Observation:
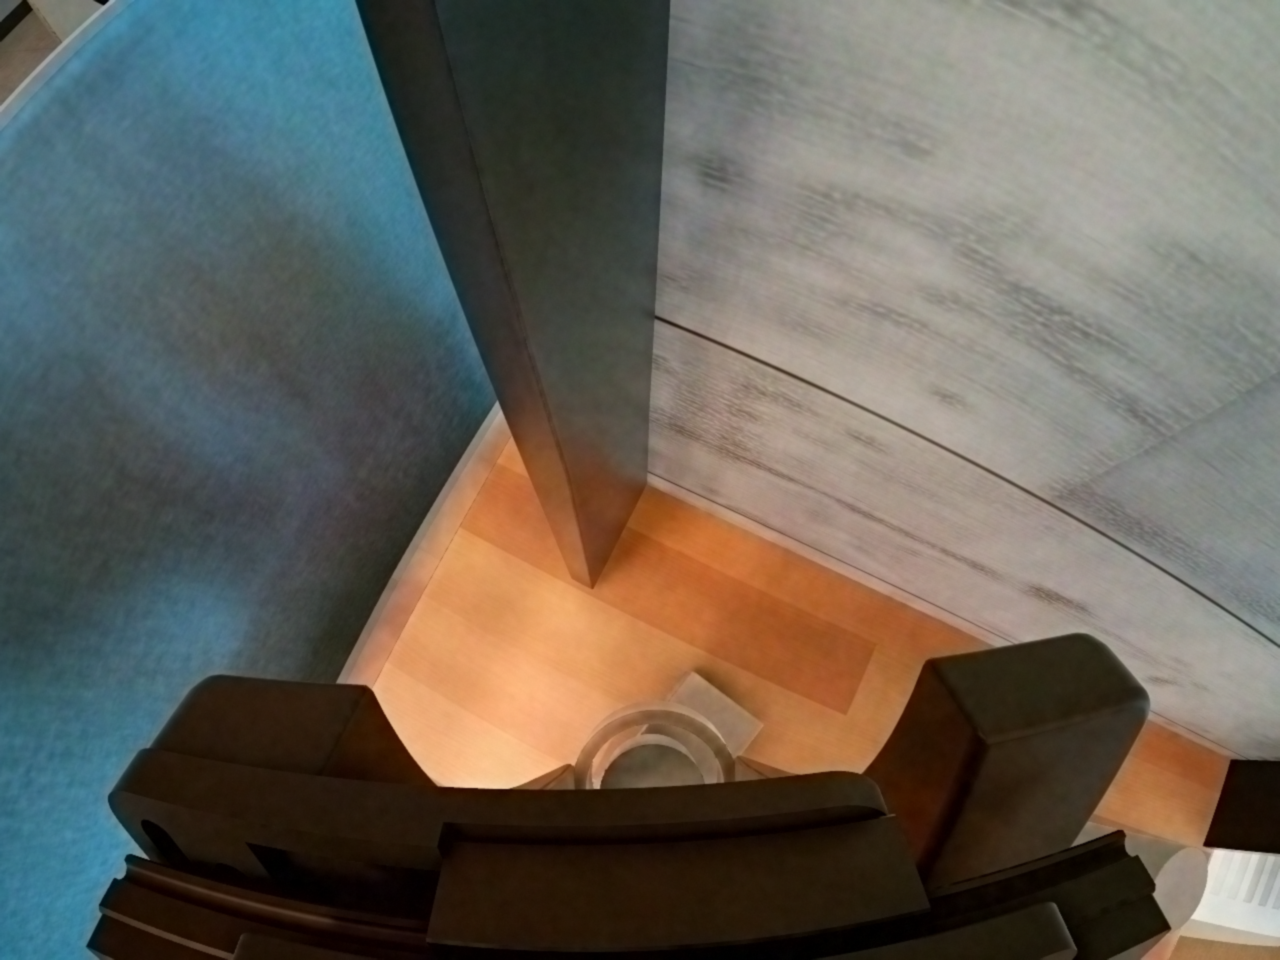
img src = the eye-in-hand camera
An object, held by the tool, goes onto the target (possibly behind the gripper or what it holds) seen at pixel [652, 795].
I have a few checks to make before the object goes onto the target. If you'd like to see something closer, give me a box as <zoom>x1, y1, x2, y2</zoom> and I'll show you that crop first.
<zoom>510, 660, 740, 890</zoom>
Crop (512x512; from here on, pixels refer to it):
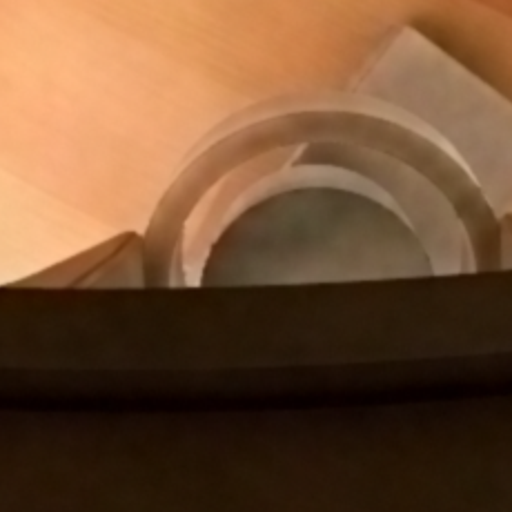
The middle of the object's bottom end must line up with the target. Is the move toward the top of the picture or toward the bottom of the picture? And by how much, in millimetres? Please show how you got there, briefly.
Leading end at (321, 252), target at (317, 301)
Gap along the axis ≈ 3.7 mm
Pushed straight on, it lands at (321, 248)
Its miss has a component of 53.3 px toward the top of the picture
Scale that way ≈ 7.9 px/mm
Offset = 53.3 / 7.9 = 6.7 mm
So: 6.7 mm down
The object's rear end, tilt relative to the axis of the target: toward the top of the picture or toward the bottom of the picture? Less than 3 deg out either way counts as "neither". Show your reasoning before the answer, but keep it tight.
Leading end at (321, 252)
10 mm back along its center line: (322, 275)
If it were straight, that would be at (323, 267)
The difference has a component of 8.6 px toward the bottom of the picture
At about 8.58 px/mm, that's 8.6 / 8.58 = 1.0 mm
Its rear end leans asin(1.0 / 10) = 6° that way, so its leading end points toward the top of the picture
So: down
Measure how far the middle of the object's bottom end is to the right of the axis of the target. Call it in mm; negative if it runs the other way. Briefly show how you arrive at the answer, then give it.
Leading end at (321, 252), target at (317, 301)
Gap along the axis ≈ 3.7 mm
Pushed straight on, it lands at (321, 248)
Its miss has a component of 3.5 px to the right
Scale that way ≈ 8.34 px/mm
Offset = 3.5 / 8.34 = 0.4 mm
So: 0.4
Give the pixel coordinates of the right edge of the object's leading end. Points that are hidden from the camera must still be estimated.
(492, 249)
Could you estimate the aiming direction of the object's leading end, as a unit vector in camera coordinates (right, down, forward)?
[0.01, 0.20, 0.98]
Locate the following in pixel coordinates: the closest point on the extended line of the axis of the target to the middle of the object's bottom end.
(318, 307)
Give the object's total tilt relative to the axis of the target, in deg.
6
